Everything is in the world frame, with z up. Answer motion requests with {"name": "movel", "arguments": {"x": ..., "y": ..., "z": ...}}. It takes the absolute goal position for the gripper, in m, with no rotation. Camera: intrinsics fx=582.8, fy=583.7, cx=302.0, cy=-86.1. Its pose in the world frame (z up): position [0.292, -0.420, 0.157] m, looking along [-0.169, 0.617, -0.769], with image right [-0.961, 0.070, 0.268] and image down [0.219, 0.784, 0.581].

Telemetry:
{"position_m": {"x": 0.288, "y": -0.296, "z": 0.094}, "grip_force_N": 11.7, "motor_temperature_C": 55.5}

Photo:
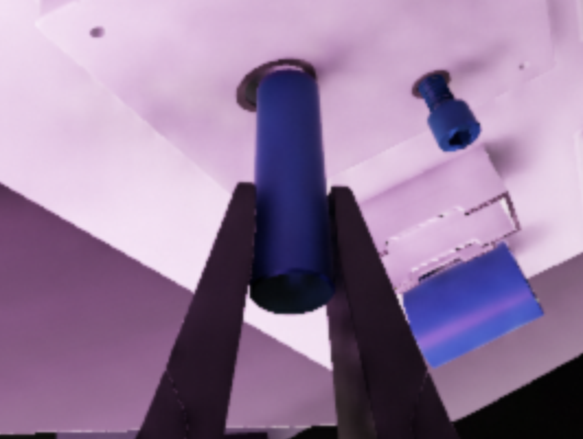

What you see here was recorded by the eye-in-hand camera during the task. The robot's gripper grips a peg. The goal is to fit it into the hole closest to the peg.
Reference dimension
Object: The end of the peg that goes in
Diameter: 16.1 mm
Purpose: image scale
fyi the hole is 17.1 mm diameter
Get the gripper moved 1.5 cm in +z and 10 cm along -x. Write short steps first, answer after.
Now at {"x": 0.288, "y": -0.296, "z": 0.094}
Move by {"x": -0.100, "y": 0.000, "z": 0.015}
x: 0.288 - 0.100 = 0.188
y: -0.296 + 0.000 = -0.296
z: 0.094 + 0.015 = 0.109
Final answer: {"name": "movel", "arguments": {"x": 0.188, "y": -0.296, "z": 0.109}}
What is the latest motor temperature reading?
55.5 C
